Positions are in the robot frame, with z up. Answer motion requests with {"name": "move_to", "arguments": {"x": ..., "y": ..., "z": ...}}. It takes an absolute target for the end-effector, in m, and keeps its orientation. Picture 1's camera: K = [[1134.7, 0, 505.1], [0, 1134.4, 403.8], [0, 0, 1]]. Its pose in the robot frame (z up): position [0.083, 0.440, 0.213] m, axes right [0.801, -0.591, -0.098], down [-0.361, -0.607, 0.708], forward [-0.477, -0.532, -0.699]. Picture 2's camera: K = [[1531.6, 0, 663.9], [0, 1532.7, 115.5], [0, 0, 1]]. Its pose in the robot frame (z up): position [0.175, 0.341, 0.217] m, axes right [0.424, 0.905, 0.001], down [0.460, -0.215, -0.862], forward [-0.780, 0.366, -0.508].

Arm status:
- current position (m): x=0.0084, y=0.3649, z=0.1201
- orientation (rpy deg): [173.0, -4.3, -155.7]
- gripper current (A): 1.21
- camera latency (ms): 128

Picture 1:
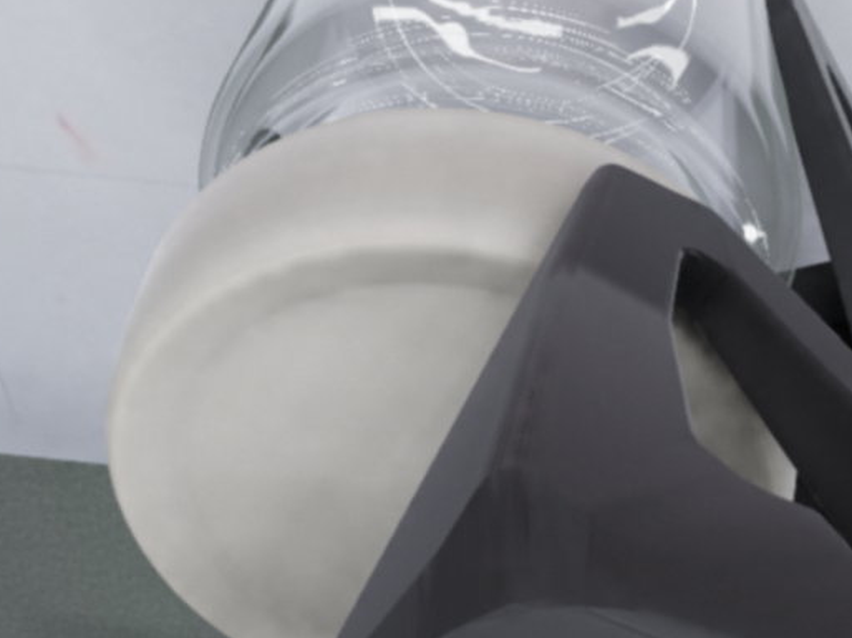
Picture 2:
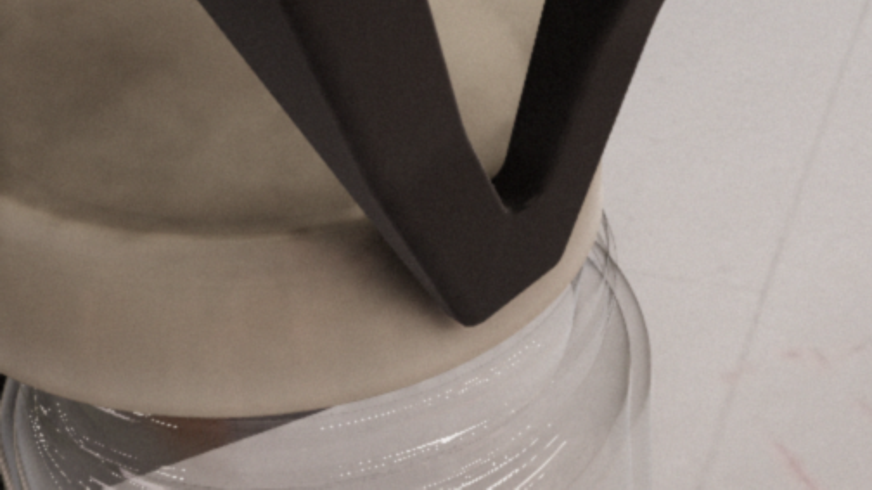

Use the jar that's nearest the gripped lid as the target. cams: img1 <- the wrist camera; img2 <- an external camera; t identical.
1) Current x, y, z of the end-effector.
x=0.0084, y=0.3649, z=0.1201

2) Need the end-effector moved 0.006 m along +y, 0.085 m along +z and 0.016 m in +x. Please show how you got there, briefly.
Now at x=0.0084, y=0.3649, z=0.1201
Move by x=0.0160, y=0.0060, z=0.0850
x: 0.0084 + 0.0160 = 0.0244
y: 0.3649 + 0.0060 = 0.3709
z: 0.1201 + 0.0850 = 0.2051
=> {"name": "move_to", "arguments": {"x": 0.0244, "y": 0.3709, "z": 0.2051}}
